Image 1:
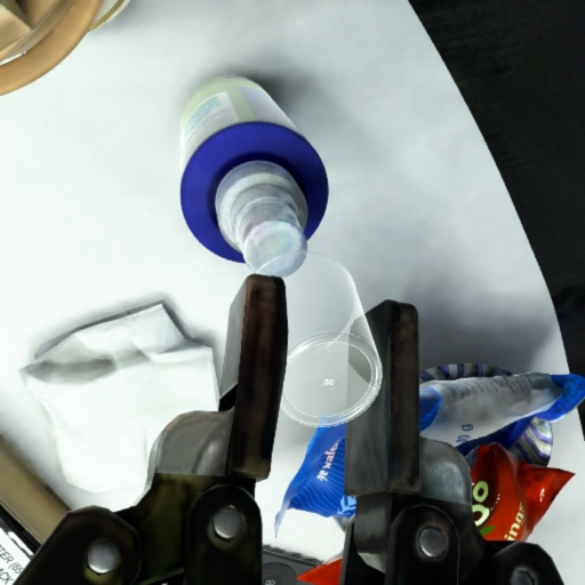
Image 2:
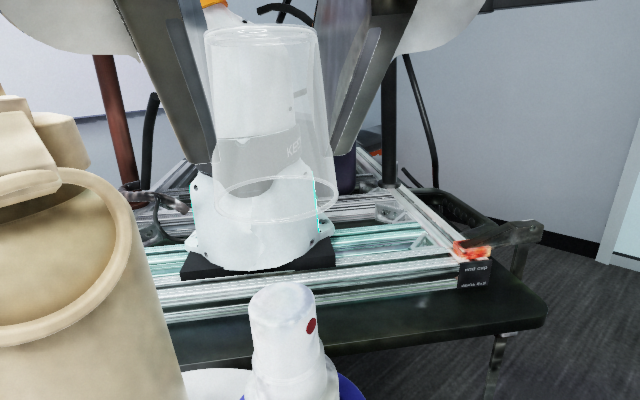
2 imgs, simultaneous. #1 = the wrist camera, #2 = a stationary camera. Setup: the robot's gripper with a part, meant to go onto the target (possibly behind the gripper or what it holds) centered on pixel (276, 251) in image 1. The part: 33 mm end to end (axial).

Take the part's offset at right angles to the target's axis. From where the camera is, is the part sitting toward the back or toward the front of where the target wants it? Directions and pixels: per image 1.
back
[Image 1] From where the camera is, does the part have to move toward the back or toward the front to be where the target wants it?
front
